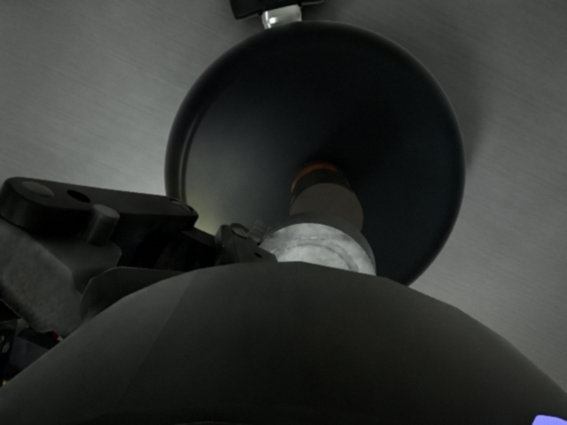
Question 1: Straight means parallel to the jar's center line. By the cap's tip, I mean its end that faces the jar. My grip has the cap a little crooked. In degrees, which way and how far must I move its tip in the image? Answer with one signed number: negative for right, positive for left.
6.3°
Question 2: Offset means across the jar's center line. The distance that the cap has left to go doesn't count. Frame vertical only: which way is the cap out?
Toward the top
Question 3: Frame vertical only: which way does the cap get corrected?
Toward the bottom
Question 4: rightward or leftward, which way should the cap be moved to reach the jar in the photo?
rightward
